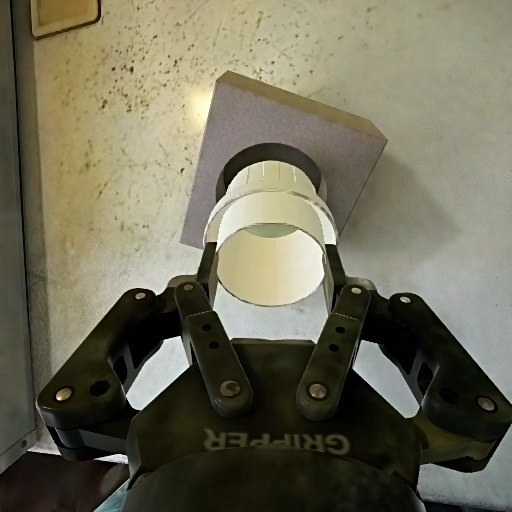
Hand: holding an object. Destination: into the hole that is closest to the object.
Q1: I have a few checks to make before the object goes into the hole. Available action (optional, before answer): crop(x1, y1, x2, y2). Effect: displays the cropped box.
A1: crop(180, 100, 390, 310)
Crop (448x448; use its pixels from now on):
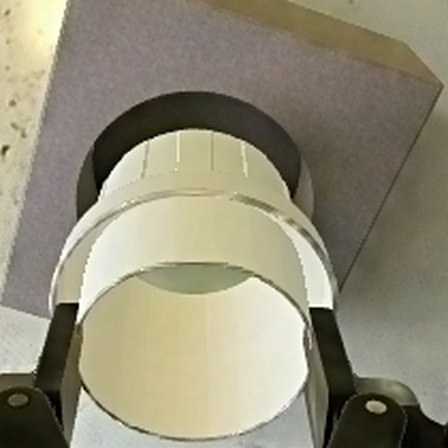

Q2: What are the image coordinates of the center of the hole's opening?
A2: [193, 210]

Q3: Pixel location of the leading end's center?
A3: [194, 216]

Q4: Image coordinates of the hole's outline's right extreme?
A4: [312, 217]

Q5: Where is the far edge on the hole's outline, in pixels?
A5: [187, 312]

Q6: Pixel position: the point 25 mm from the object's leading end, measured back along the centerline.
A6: [193, 264]

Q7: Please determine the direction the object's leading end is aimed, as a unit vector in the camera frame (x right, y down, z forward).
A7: [0.04, -0.64, 0.76]

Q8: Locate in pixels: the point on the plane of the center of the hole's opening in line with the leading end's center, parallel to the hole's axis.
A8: [194, 210]

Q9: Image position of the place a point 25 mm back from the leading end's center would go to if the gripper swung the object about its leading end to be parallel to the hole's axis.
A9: [191, 254]

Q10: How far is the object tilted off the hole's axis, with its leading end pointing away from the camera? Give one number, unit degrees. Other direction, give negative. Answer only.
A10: -8

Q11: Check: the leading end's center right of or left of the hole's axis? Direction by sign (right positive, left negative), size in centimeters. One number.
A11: 0.03

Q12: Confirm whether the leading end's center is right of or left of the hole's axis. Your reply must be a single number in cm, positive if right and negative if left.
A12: 0.03

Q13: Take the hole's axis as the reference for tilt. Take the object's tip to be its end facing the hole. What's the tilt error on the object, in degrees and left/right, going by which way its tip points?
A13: 2° left
